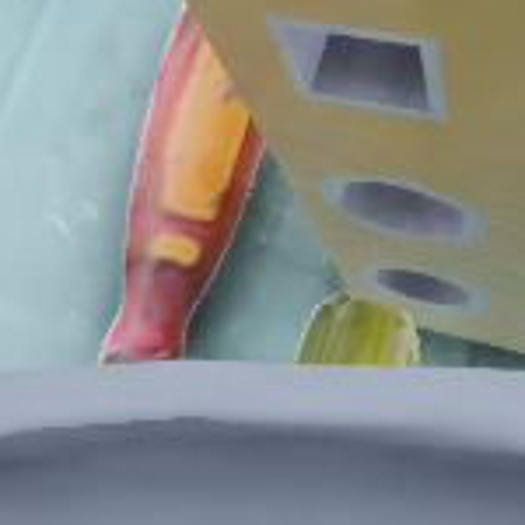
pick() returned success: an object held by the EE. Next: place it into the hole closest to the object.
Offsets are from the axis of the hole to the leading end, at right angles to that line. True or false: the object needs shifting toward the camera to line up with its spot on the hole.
True
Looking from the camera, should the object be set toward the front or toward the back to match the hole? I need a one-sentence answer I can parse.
It should be set toward the front.
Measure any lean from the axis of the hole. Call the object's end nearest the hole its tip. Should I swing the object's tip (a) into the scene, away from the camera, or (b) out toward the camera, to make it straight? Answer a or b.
b
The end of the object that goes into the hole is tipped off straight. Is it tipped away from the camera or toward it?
away
